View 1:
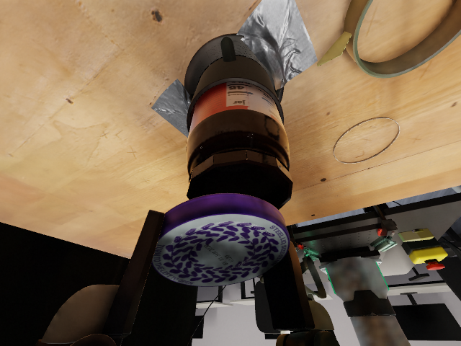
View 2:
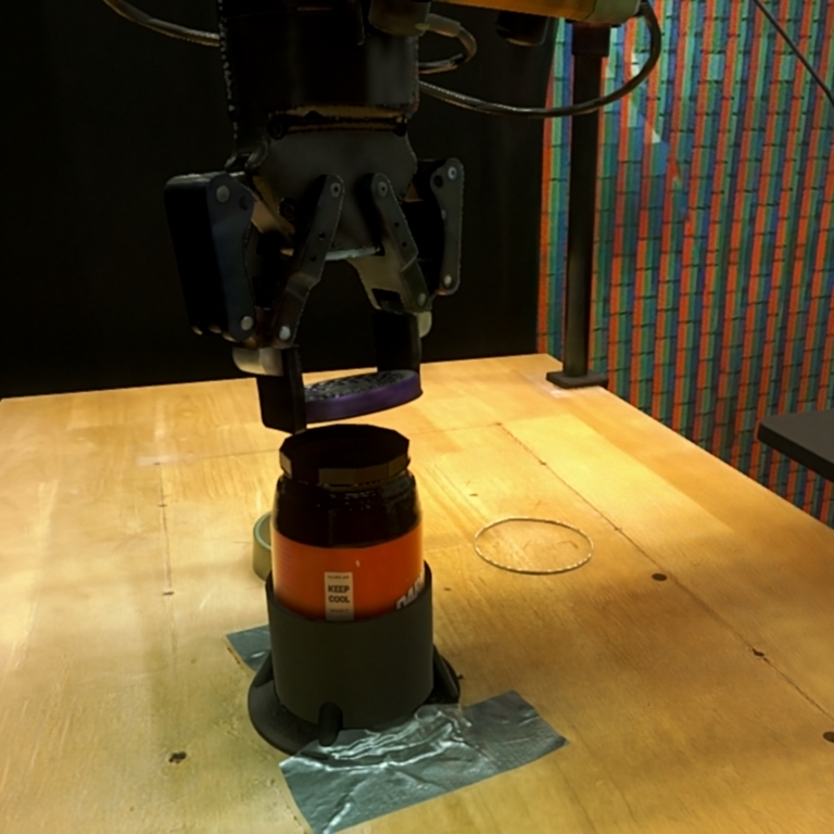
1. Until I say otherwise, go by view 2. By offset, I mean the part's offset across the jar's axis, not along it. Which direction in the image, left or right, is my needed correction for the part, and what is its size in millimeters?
Left, 2.0 mm

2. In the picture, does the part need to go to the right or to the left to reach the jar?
It needs to go to the left.

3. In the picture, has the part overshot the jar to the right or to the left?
It has overshot to the right.

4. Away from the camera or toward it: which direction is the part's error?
Toward the camera.

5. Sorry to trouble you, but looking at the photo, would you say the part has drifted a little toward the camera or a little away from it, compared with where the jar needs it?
toward

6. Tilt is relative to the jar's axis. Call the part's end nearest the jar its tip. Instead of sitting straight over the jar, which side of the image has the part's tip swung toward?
Right

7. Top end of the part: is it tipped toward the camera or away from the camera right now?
away
